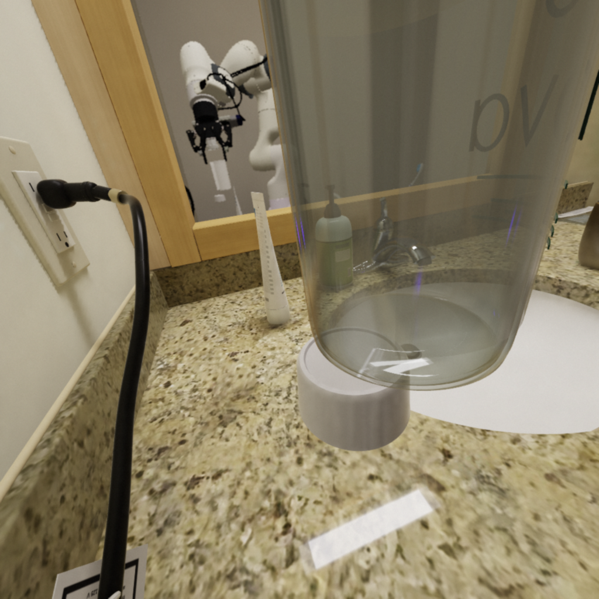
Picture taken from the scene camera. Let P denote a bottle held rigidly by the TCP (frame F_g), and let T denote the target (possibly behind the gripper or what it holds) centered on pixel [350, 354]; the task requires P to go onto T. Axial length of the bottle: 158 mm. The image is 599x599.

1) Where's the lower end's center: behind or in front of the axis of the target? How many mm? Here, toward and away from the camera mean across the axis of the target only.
10.0 mm behind

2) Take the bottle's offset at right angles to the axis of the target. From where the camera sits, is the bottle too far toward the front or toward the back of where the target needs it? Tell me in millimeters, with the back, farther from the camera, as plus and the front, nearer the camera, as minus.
+10.0 mm

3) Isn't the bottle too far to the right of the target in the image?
Yes

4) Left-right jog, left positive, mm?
14.5 mm

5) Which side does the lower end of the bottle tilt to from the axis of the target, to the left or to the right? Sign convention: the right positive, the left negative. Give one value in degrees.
2

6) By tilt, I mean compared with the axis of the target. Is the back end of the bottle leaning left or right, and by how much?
Left, 2°

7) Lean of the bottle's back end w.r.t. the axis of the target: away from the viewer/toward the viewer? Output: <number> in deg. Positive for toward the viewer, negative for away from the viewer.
0
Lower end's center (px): (399, 328)
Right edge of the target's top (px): (408, 358)
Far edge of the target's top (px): (354, 324)
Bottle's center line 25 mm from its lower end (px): (401, 252)
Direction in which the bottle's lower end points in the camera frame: [0.14, 0.89, 0.44]
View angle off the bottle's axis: 57°
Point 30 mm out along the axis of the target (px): (346, 262)
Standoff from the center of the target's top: 3.7 mm
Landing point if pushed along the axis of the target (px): (398, 338)
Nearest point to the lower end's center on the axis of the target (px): (349, 344)
